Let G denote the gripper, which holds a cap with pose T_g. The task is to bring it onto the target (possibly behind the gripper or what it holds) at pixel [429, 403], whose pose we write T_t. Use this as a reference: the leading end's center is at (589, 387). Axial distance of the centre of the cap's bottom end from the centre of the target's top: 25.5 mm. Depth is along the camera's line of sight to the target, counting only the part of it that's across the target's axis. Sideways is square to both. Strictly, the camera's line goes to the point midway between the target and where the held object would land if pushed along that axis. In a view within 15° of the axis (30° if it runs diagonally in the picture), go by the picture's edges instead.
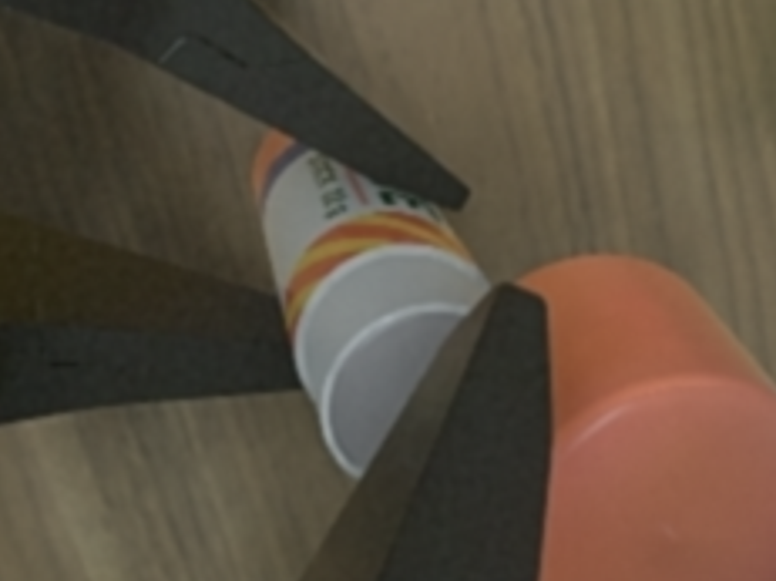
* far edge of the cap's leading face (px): (643, 489)
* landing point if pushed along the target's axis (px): (517, 290)
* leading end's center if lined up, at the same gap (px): (482, 521)
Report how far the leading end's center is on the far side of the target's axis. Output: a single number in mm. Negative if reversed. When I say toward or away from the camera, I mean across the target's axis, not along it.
-7.0
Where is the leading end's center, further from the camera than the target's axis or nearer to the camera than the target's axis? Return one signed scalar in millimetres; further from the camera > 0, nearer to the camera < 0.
-7.0
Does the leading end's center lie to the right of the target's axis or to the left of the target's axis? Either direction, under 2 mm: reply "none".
right
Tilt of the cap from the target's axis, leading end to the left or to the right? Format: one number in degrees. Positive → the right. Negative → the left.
3.6
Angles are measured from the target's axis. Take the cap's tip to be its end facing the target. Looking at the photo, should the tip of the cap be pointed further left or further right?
It should be pointed further left.
